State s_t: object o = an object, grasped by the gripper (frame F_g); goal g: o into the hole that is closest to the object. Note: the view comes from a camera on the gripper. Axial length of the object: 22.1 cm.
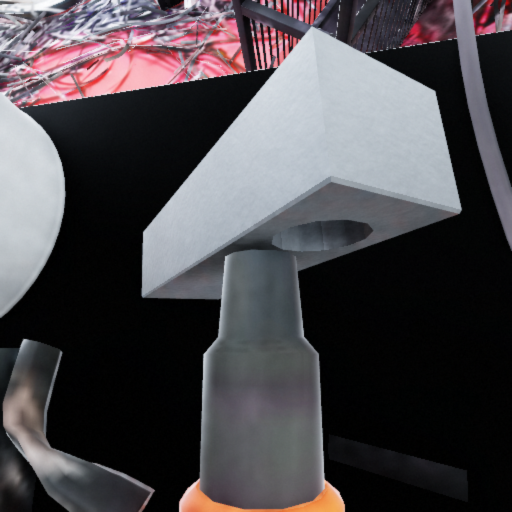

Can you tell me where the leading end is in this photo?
[260, 258]
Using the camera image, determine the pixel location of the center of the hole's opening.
[321, 237]
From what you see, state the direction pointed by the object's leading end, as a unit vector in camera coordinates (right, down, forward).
[0.00, -0.97, 0.25]
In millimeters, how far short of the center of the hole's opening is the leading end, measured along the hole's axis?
2 mm
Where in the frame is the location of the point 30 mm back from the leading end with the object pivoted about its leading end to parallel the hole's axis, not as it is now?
[271, 425]
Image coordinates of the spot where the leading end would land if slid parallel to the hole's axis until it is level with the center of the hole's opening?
[259, 247]
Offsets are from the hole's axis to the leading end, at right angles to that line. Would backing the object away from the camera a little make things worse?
Yes
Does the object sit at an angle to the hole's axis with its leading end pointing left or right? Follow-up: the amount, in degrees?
Right, 3°
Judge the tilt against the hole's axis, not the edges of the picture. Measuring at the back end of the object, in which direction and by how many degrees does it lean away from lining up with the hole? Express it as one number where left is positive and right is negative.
+3°
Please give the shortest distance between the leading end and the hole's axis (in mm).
12 mm
